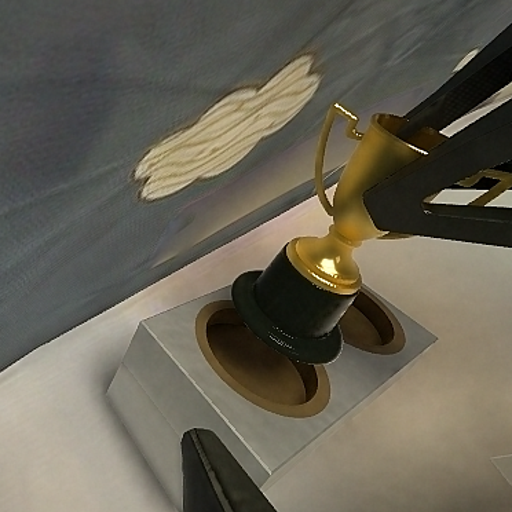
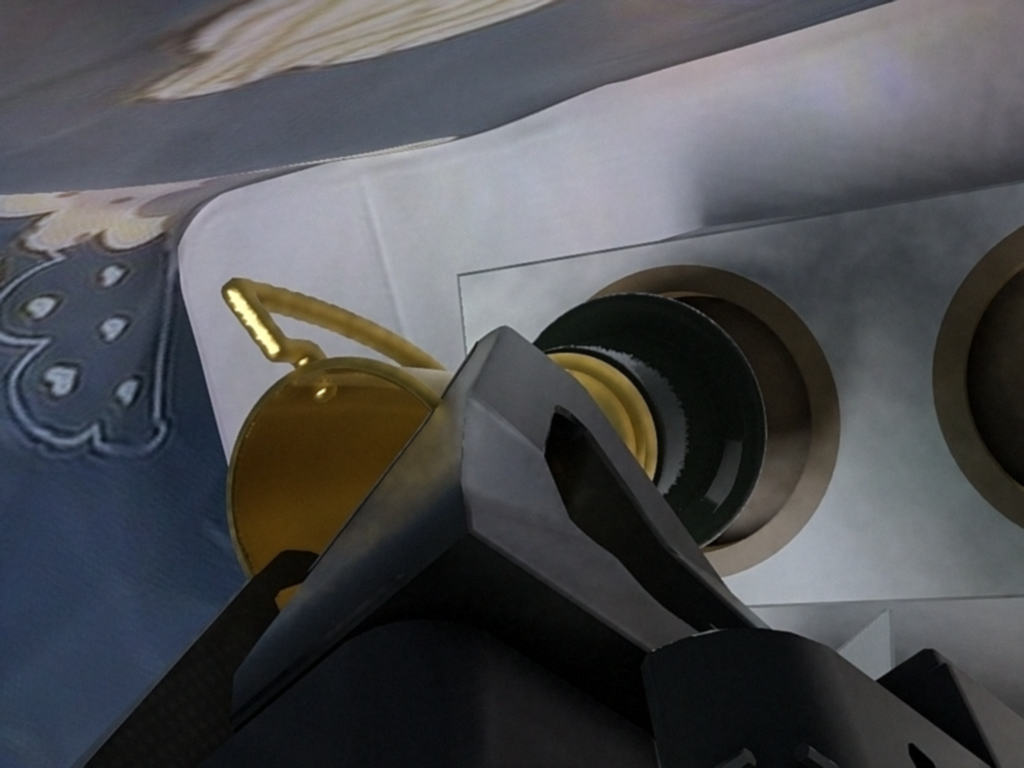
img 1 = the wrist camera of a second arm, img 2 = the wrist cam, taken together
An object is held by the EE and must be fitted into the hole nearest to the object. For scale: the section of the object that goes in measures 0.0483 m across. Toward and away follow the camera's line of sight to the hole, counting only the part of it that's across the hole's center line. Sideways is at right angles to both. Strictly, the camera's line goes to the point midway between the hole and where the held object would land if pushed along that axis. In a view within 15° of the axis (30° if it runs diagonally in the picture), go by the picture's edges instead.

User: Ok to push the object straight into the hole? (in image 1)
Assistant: No. Swing the object's tail end 3° left, pivoting on its leading end. Then guide it straight in.
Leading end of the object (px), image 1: (284, 314)
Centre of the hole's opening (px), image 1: (260, 351)
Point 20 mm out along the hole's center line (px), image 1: (279, 323)
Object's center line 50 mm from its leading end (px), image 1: (346, 233)
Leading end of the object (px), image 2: (631, 428)
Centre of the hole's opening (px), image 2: (677, 423)
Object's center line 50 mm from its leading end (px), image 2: (519, 459)
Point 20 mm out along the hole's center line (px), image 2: (648, 426)
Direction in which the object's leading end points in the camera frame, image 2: [0.41, -0.05, 0.91]
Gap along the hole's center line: 26.5 mm
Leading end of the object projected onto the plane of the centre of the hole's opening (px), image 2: (671, 424)
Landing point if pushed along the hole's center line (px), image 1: (258, 353)
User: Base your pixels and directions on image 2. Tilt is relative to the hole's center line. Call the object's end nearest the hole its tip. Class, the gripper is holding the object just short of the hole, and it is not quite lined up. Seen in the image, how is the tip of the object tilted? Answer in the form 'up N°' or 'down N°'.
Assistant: up 3°
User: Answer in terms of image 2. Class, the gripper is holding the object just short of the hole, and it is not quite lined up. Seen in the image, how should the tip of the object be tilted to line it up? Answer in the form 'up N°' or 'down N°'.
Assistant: down 3°
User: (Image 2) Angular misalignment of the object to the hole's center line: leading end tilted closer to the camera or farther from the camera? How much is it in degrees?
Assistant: Closer, 1°
